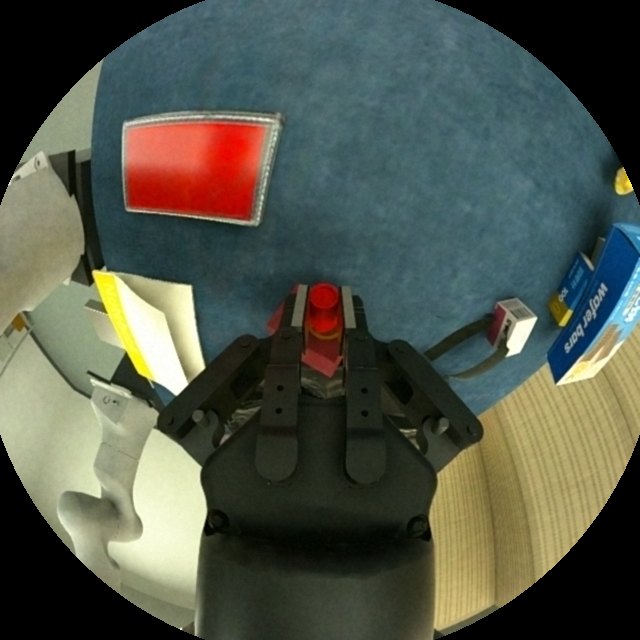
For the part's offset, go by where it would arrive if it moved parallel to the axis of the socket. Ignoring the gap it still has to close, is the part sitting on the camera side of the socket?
Yes
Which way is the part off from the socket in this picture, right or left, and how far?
Left, 2 mm
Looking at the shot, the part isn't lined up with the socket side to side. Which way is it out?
Left
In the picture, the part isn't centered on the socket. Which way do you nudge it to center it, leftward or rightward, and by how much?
Rightward, 2 mm
